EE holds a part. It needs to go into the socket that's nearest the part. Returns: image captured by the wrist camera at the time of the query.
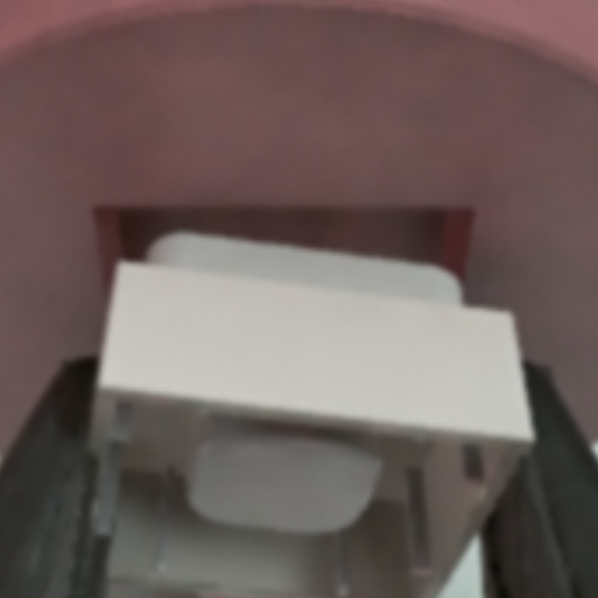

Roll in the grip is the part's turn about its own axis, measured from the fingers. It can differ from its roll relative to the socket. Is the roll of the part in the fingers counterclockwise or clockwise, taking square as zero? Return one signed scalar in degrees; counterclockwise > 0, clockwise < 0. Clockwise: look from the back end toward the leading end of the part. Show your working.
Across its leading end, its midline runs from (135, 315) to (429, 353)
Square in the fingers, that would run from (134, 329) to (433, 340)
So it's rolled about 10° clockwise
So: -10
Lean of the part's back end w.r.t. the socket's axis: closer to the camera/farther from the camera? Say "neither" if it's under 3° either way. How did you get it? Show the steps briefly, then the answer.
Leading end at (283, 334)
10 mm back along its center line: (281, 456)
If it were straight, that would be at (284, 456)
The difference has a component of 0.4 px farther from the camera
At about 6.15 px/mm, that's 0.4 / 6.15 = 0.1 mm
Its back end leans asin(0.1 / 10) = 1° that way, so its leading end points closer to the camera
So: neither
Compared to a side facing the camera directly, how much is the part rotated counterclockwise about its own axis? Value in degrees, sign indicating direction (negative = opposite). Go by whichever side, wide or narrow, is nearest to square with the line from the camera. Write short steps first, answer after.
Across its leading end, its midline runs from (135, 315) to (429, 353)
Square to the camera, that would run from (134, 329) to (433, 339)
So it's rolled about 10° clockwise
So: -10
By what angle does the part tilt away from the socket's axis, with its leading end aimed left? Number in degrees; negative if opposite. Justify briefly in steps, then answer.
Leading end at (283, 334)
10 mm back along its center line: (281, 456)
If it were straight, that would be at (284, 456)
The difference has a component of 2.9 px left
At about 12.15 px/mm, that's 2.9 / 12.15 = 0.2 mm
Its back end leans asin(0.2 / 10) = 1° that way, so its leading end points right
So: -1
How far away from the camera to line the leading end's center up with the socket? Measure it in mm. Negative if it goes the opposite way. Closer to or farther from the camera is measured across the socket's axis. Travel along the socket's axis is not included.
1.5
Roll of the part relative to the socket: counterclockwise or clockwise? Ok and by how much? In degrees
10° clockwise
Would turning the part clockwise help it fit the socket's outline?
No.
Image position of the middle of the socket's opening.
(282, 317)
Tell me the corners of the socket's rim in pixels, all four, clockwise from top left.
(91, 205), (475, 207), (442, 411), (121, 408)
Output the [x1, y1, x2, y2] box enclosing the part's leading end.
[120, 224, 469, 427]
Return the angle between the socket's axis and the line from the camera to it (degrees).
60
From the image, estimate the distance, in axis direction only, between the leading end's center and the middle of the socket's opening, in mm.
2.5
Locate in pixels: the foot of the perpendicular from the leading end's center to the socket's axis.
(282, 344)
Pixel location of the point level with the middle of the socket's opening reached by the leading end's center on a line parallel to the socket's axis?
(283, 307)
